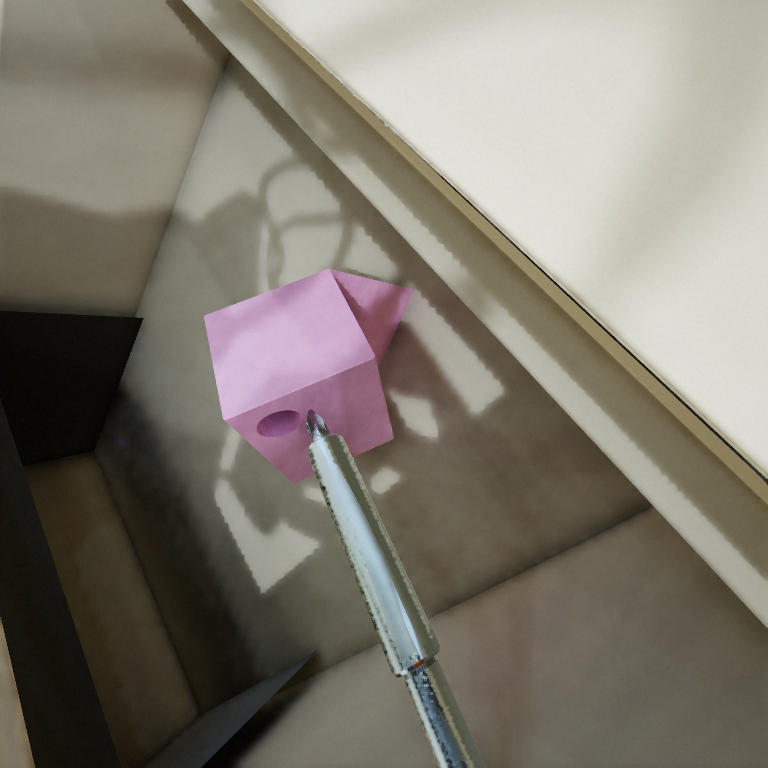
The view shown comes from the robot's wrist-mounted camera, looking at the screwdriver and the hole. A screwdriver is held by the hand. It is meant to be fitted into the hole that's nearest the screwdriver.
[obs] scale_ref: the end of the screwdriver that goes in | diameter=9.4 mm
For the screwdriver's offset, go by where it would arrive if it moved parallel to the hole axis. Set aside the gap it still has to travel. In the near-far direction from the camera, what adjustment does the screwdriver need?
Move it farther from the camera.

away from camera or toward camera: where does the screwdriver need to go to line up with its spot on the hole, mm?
away from camera, 8.0 mm

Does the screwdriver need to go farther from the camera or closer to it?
Farther from the camera, by 8.0 mm.

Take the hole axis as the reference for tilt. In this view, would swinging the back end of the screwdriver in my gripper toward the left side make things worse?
No

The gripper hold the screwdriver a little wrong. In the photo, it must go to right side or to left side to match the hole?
Left side
